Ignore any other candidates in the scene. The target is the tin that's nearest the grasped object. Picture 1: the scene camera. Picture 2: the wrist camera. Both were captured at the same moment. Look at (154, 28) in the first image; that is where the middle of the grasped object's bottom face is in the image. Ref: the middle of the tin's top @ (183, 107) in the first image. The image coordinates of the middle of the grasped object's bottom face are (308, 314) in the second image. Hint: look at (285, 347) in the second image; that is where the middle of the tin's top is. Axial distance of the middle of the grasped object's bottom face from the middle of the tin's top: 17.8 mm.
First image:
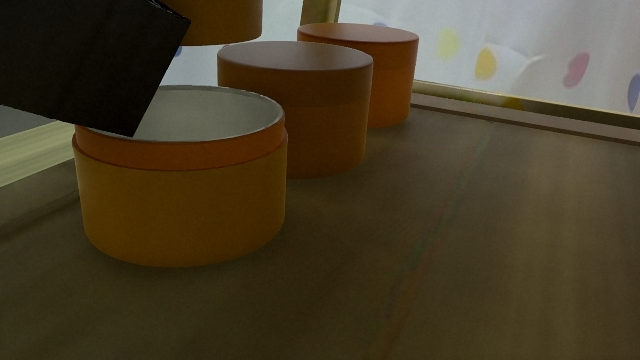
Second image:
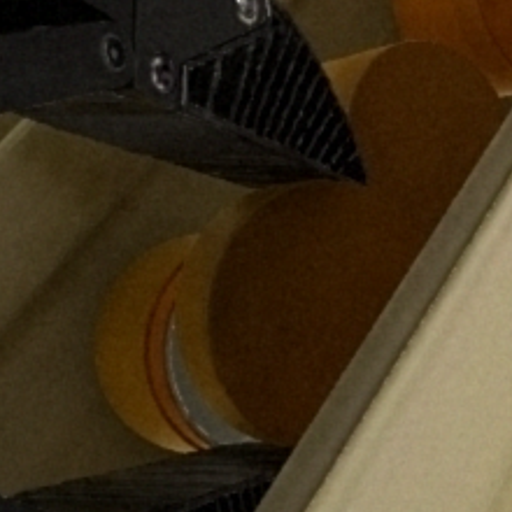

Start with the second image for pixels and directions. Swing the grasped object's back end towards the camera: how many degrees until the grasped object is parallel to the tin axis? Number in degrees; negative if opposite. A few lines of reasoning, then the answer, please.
If it were straight, the grasped object would be seen about 33° from end-on
It's seen about 33° from end-on
Its back end leans 33 - 33 = 0°
So: 0

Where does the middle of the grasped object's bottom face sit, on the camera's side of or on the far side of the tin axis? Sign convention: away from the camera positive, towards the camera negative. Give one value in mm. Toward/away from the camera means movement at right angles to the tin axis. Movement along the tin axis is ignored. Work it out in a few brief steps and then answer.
The second image: leading end at (308, 314), tin at (285, 347)
The first image: leading end at (154, 28), tin at (183, 107)
Let g be the gap along the axis, d the offset away from the second image's camera, and s the offset downward in the second image
s ≈ -7.1 mm
In the second image it looks 3.5 mm out along the axis: 0.53 g + 0.85 d + 0.03 s = 3.5
In the first image it looks 19.2 mm out along the axis: 0.96 g - 0.02 d - 0.28 s = 19.2
Solving: g = 17.8 mm, d = -6.7 mm
So: -6.7

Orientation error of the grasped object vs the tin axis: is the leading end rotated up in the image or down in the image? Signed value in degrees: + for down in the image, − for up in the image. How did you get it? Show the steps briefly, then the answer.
Leading end at (308, 314)
10 mm back along its center line: (339, 314)
If it were straight, that would be at (338, 315)
The difference has a component of 0.7 px up in the image
At about 5.2 px/mm, that's 0.7 / 5.2 = 0.1 mm
Its back end leans asin(0.1 / 10) = 1° that way, so its leading end points down in the image
So: 1

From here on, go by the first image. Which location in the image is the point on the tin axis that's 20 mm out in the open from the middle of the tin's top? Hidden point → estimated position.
(180, 24)

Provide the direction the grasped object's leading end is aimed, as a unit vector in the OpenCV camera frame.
[-0.07, 0.92, 0.38]

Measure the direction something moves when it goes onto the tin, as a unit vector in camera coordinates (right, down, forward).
[-0.06, 0.92, 0.39]

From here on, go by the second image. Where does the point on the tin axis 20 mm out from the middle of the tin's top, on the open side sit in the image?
(342, 351)

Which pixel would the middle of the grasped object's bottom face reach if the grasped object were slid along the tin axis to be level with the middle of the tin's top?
(258, 313)

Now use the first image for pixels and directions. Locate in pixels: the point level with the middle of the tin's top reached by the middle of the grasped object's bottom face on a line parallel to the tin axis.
(157, 99)

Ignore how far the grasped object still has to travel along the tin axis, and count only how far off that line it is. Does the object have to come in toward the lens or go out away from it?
in

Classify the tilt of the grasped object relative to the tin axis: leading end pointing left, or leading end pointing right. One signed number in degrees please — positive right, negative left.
-1
